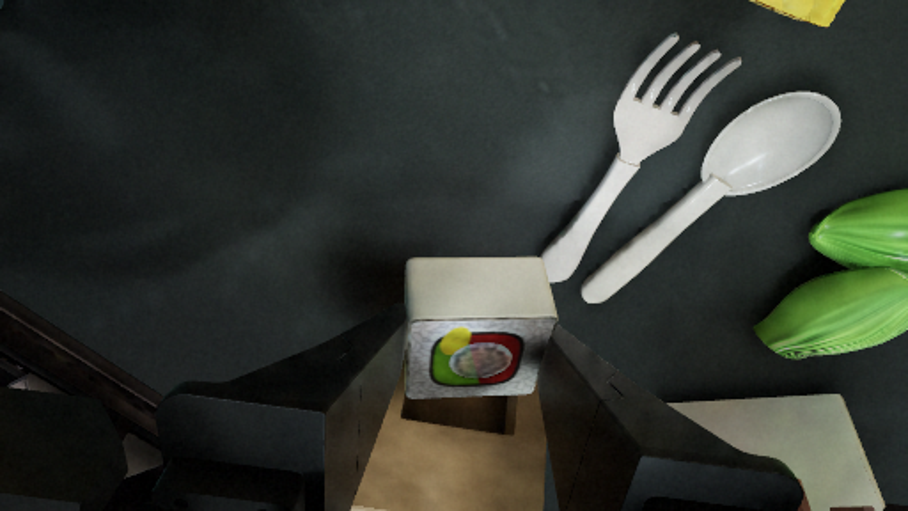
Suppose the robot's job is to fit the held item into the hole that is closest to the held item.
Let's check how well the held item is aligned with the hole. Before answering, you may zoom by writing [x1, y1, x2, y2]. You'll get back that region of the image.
[330, 260, 560, 490]
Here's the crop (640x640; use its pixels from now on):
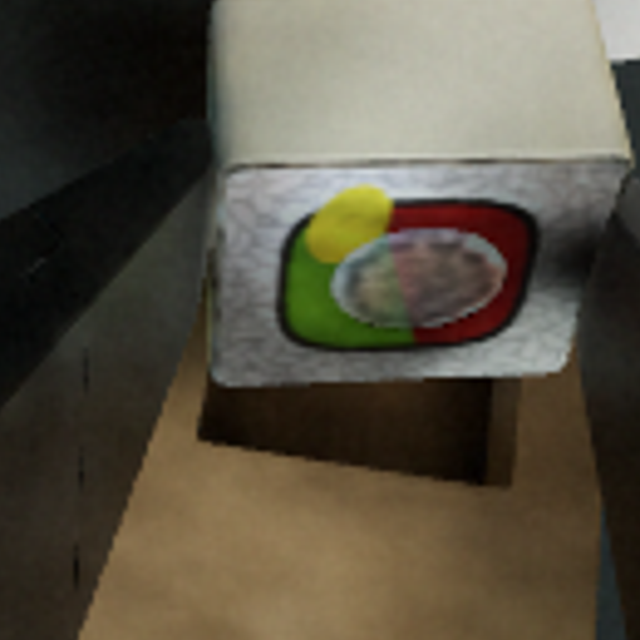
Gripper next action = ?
Tilt the held item's rear end 6° right and 12° toward the camera, pivoting on its leading end. Twist it 11° clockwise, as seen from its rear end. Shift the held item 1.7 mm right and 2.6 mm away from the camera. Then push it straight in.
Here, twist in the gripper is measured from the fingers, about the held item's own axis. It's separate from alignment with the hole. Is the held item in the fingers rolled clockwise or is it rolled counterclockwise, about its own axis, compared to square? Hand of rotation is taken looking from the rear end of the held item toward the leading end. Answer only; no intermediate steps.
counterclockwise
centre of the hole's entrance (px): (365,373)
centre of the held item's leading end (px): (378,293)
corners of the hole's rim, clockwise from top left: (225,260), (525,308), (512,491), (194,441)
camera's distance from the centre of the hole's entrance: 22.0 cm
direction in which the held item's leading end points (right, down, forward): [-0.07, 0.69, 0.72]
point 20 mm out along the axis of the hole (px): (386,317)
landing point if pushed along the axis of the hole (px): (345,387)
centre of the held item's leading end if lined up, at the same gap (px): (400,278)
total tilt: 13°
